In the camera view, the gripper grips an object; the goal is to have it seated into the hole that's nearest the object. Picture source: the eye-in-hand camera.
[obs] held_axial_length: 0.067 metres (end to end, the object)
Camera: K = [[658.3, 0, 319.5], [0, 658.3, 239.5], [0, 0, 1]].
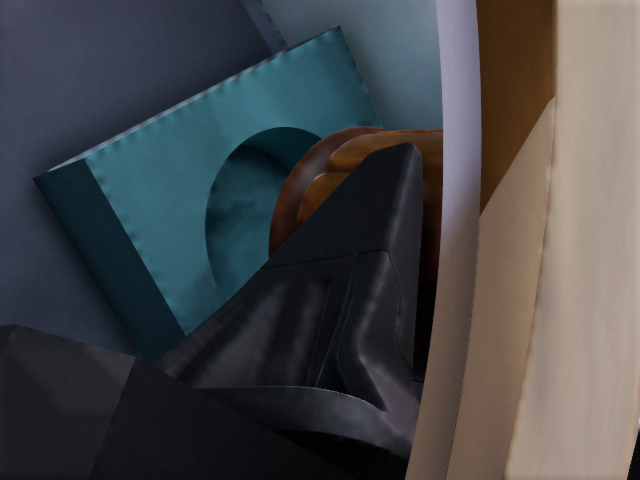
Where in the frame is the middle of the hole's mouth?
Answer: (301, 239)
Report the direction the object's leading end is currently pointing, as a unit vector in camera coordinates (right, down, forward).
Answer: [-0.71, -0.04, 0.70]
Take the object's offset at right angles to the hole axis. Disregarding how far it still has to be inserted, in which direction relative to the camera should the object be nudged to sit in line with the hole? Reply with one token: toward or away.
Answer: away
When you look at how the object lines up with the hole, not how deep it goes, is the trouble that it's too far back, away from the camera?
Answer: No
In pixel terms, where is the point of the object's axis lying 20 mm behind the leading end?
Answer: (423, 254)
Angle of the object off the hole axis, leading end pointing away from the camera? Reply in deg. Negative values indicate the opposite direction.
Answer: 1
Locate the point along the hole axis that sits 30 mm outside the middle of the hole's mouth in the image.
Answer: (385, 227)
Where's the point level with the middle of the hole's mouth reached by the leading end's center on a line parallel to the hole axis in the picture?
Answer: (299, 257)
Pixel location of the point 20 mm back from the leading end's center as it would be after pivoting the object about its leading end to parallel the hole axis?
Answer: (424, 242)
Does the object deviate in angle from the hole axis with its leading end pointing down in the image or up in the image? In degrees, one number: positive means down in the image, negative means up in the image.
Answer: -8
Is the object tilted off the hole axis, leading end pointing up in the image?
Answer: Yes
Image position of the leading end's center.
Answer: (359, 250)
